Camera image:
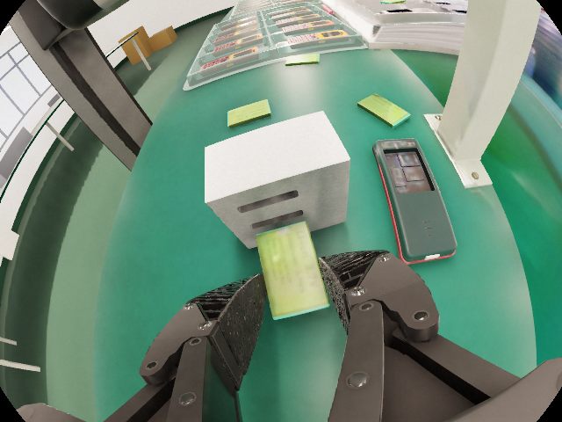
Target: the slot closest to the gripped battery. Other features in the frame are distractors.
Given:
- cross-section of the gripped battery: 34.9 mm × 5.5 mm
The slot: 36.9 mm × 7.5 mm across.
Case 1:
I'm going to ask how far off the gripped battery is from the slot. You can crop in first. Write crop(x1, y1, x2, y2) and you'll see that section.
crop(160, 160, 340, 340)
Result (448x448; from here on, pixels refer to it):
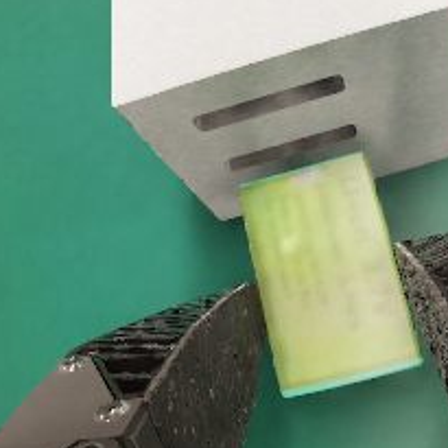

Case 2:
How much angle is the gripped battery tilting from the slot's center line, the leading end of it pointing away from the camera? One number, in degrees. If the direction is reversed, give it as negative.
-5

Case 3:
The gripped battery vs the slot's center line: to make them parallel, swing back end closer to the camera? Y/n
yes

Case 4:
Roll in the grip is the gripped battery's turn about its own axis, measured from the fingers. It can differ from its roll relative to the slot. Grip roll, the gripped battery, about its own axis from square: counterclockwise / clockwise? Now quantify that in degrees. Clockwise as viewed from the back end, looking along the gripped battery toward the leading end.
0°

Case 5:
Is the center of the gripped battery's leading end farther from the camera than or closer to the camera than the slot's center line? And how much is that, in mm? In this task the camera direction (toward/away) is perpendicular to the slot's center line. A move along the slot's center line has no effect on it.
0.2 mm closer

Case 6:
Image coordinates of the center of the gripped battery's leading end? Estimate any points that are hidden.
(301, 170)

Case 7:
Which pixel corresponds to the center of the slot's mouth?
(290, 148)

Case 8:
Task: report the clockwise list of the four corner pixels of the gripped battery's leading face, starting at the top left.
(236, 184), (364, 148), (366, 156), (242, 191)

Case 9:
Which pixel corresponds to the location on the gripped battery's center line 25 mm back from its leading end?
(323, 261)

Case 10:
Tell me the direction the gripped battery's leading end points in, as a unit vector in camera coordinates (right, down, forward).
[-0.22, -0.88, 0.43]

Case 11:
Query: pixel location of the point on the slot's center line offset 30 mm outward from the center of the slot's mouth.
(313, 252)

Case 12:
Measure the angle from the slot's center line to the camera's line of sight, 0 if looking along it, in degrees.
61

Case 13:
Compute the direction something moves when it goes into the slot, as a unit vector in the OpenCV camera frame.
[-0.20, -0.83, 0.51]

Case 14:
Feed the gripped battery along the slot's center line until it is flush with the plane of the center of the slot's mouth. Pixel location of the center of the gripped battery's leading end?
(296, 146)

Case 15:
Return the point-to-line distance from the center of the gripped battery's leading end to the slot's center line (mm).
1.7
